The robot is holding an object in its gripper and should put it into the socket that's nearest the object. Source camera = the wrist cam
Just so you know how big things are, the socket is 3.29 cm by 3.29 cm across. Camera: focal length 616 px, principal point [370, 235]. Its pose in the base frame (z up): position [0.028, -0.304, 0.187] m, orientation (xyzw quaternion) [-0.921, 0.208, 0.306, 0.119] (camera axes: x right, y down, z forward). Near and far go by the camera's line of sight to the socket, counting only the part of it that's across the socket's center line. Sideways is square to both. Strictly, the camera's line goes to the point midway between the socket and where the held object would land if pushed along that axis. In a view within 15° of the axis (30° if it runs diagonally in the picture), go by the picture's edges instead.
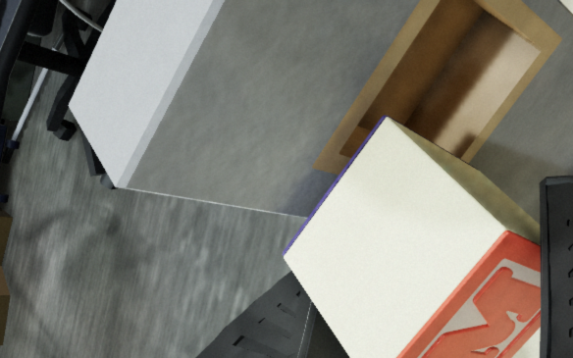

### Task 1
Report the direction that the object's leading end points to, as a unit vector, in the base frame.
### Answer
[-0.40, 0.91, -0.10]
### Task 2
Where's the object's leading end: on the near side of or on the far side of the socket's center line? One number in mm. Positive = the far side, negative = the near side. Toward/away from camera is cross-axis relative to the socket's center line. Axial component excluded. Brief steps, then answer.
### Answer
Leading end at [384, 208], socket at [447, 98]
Gap along the axis ≈ 6.8 mm
Pushed straight in, it lands at [363, 185]
Its miss has a component of 0.9 px to the near side
Scale that way ≈ 3.17 px/mm
Offset = 0.9 / 3.17 = 0.3 mm
Answer: -0.3
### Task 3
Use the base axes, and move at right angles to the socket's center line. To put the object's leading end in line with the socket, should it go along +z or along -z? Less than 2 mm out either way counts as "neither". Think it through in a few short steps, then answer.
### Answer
Move toward the bottom of the picture ≈ -21.8 mm, along [-0.90, -0.37, 0.24]
Move to the far side ≈ 0.3 mm, along [-0.22, -0.09, -0.97]
z: -21.8 × 0.24 + 0.3 × -0.97 = -5.5 mm
Answer: -z
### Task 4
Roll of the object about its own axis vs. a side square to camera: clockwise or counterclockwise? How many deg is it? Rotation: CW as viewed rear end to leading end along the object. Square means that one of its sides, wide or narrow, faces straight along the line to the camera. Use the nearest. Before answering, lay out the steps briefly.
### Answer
Across its leading end, its midline runs from [338, 269] to [435, 143]
Square to the camera, that would run from [324, 262] to [446, 154]
So it's rolled about 17° counterclockwise
Answer: counterclockwise, 17°
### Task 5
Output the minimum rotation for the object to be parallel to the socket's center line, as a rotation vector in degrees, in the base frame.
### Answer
[5, 2, -1]
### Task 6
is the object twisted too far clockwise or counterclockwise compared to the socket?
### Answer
clockwise
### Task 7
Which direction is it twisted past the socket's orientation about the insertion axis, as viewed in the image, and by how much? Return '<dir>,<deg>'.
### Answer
clockwise,4
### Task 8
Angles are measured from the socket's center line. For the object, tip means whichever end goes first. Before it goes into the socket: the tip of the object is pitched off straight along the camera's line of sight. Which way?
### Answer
Away from the lens
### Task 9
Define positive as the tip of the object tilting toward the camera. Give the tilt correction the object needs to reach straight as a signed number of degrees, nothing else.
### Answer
6
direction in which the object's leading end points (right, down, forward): [-0.51, -0.61, 0.60]
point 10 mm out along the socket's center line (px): [483, 129]
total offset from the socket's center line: 21.8 mm
